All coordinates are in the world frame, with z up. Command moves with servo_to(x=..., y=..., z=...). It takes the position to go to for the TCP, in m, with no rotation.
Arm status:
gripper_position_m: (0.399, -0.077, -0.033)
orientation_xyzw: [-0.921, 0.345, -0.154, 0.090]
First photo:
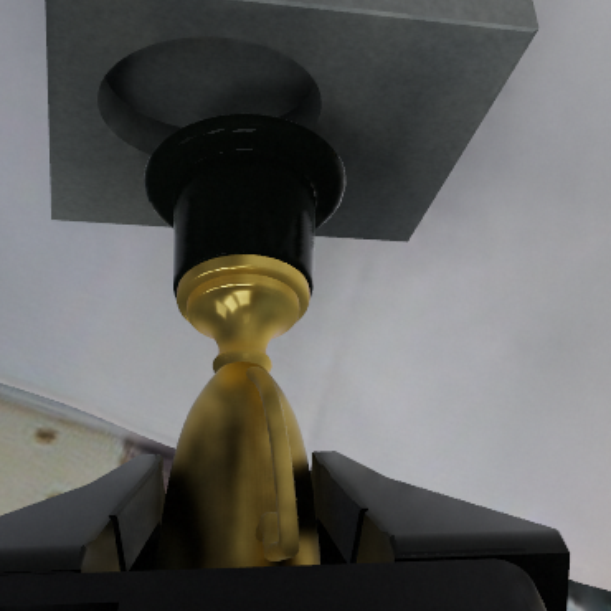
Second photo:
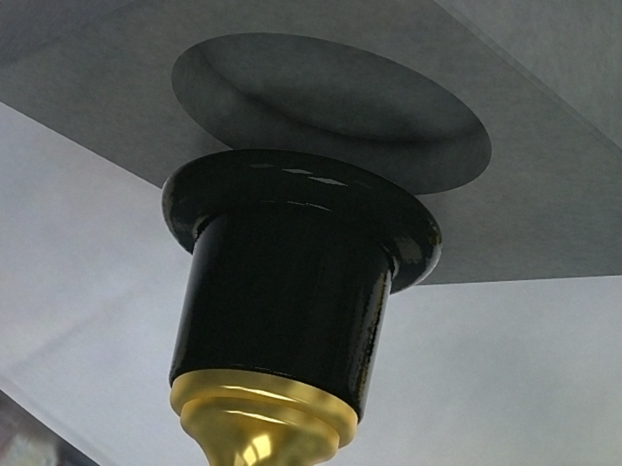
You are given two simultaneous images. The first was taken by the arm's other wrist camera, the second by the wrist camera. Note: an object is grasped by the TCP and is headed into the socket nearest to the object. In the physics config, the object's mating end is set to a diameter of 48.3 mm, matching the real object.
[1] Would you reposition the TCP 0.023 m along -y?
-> servo_to(x=0.399, y=-0.100, z=-0.033)
